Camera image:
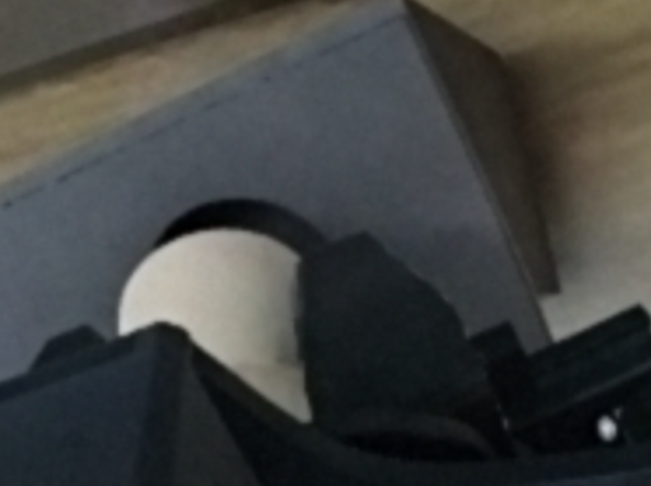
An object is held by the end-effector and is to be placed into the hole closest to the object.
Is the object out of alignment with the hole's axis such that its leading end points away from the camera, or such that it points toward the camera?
Toward
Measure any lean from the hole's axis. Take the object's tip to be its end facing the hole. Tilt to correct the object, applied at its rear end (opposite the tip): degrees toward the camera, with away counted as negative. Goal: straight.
3.9°
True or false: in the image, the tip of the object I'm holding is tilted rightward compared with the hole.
False
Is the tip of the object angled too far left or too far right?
Too far left
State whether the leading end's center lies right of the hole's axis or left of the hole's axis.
Left
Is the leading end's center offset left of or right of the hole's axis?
Left
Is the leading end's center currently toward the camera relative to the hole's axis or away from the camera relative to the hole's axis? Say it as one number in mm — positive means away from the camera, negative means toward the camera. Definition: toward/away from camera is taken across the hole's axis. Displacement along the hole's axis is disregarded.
-1.3
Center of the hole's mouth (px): (242, 290)
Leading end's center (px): (220, 313)
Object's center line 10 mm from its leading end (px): (223, 353)
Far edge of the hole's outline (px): (218, 371)
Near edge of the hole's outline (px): (269, 201)
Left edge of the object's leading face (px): (121, 295)
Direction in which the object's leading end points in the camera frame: [-0.05, -0.39, 0.92]
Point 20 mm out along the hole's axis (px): (225, 352)
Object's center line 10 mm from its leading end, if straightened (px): (210, 345)
